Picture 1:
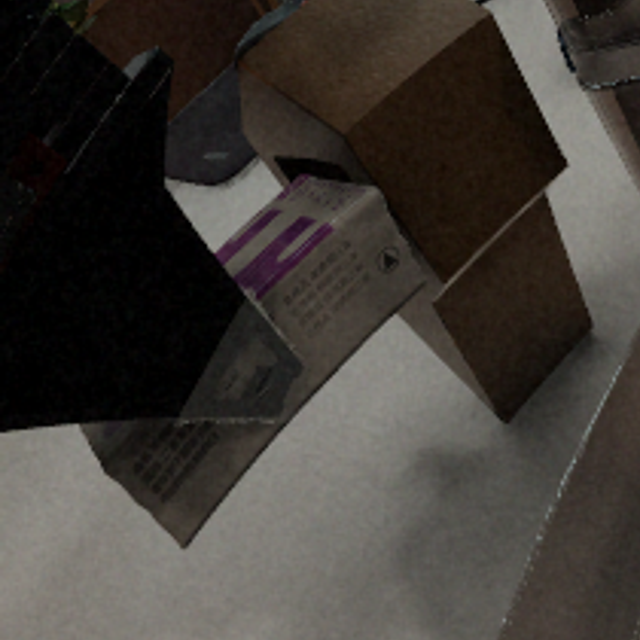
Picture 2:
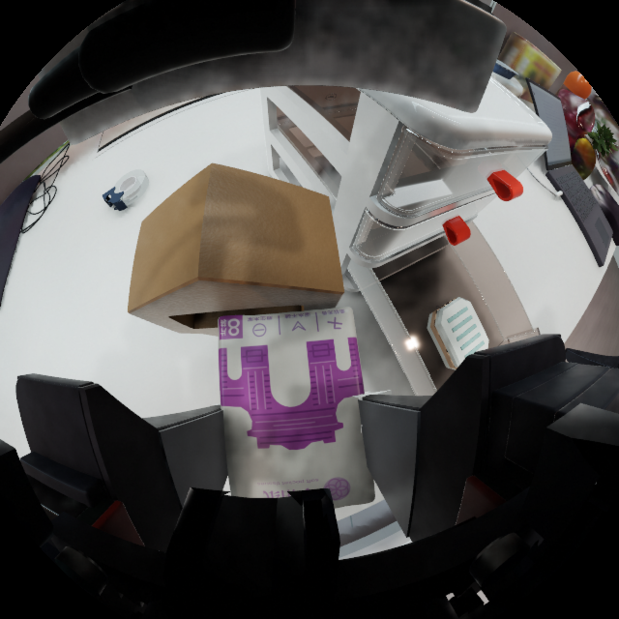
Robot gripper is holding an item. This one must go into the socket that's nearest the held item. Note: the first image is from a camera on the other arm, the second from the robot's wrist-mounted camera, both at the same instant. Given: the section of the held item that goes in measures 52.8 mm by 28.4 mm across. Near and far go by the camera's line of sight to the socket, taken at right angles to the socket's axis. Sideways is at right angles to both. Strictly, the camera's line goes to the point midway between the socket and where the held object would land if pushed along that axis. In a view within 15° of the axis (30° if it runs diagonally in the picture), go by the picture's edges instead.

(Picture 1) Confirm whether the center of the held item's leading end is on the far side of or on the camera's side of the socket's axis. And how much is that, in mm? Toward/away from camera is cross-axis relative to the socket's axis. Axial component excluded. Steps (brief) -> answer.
Picture 1: leading end at [362, 221], socket at [331, 200]
Picture 2: leading end at [285, 320], socket at [239, 318]
Let g be the gap along the axis, d the offset away from picture 1's camera, and s the offset downward in picture 1
s ≈ 9.7 mm
In picture 1 it looks -2.1 mm out along the axis: 0.98 g + 0.21 d = -2.1
In picture 2 it looks 19.5 mm across the axis (right is positive): -0.84 d + 0.54 s = 19.5
Solving: g = 1.5 mm, d = -17.0 mm
So: Camera's side, 17.0 mm

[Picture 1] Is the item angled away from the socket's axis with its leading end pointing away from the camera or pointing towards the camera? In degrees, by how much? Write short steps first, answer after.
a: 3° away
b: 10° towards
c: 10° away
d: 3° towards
If it were straight, the item would be seen about 78° from end-on
It's seen about 75° from end-on
Its tail end leans 78 - 75 = 3° towards the camera, so its leading end points away from the camera
So: a

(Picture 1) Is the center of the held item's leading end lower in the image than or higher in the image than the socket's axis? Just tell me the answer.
Lower

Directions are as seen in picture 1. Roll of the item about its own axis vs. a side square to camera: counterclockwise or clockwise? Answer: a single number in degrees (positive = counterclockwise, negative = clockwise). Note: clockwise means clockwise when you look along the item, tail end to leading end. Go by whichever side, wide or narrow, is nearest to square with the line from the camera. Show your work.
Across its leading end, its midline runs from [337, 175] to [386, 264]
Square to the camera, that would run from [331, 177] to [393, 264]
So it's rolled about 20° clockwise
So: -20

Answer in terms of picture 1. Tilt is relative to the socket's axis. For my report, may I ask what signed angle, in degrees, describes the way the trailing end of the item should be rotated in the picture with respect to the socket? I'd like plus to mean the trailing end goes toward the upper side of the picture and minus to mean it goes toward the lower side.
-5°

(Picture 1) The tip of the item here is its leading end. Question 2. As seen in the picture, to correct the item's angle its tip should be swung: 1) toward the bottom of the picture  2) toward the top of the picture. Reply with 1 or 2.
2
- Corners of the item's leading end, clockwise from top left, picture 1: [301, 170], [381, 182], [433, 280], [347, 252]
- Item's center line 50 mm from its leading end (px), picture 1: [198, 382]
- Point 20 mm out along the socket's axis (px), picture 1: [272, 263]
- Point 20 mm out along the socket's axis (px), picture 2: [241, 367]
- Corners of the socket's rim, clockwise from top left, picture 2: [164, 316], [304, 303], [302, 320], [193, 329]
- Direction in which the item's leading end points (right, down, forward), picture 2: [-0.10, -0.94, 0.33]
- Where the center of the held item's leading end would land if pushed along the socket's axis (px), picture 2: [285, 316]
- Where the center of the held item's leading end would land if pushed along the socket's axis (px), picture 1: [367, 216]

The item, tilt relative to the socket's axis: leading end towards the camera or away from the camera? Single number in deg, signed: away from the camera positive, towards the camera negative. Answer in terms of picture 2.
6

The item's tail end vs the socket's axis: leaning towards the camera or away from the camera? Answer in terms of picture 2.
Towards
